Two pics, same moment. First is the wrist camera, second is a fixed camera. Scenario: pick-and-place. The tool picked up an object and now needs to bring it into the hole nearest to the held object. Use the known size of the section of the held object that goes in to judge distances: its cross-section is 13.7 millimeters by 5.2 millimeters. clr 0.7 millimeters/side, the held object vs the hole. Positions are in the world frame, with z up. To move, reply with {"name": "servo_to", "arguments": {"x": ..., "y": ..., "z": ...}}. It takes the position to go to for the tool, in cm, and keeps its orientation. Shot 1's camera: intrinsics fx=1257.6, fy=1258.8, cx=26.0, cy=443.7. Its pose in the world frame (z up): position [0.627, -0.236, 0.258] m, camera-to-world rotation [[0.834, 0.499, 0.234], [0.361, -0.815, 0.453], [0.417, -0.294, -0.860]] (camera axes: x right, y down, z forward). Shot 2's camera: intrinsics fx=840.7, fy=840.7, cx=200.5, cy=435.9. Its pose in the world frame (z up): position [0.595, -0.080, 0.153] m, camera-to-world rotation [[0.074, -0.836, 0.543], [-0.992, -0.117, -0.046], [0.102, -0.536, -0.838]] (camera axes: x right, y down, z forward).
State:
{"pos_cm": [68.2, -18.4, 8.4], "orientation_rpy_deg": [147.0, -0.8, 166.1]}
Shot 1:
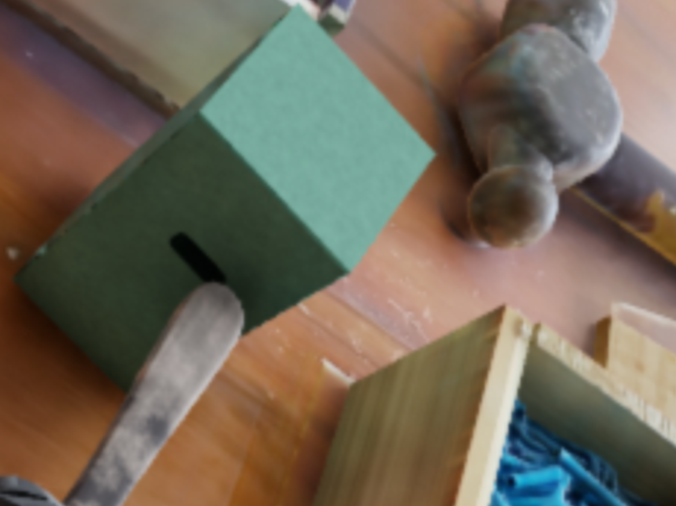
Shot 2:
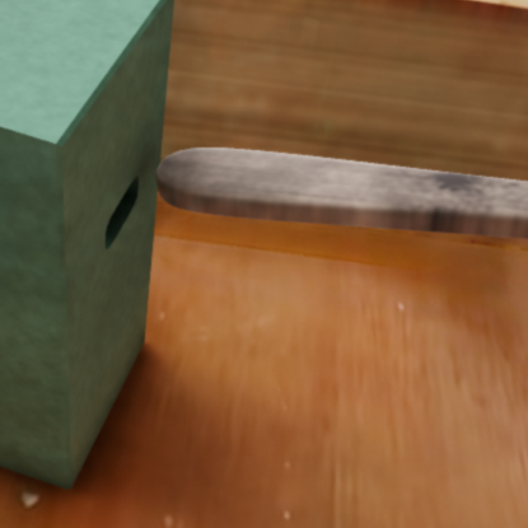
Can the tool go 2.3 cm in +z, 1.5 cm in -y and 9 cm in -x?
{"name": "servo_to", "arguments": {"x": 59.2, "y": -19.9, "z": 10.7}}
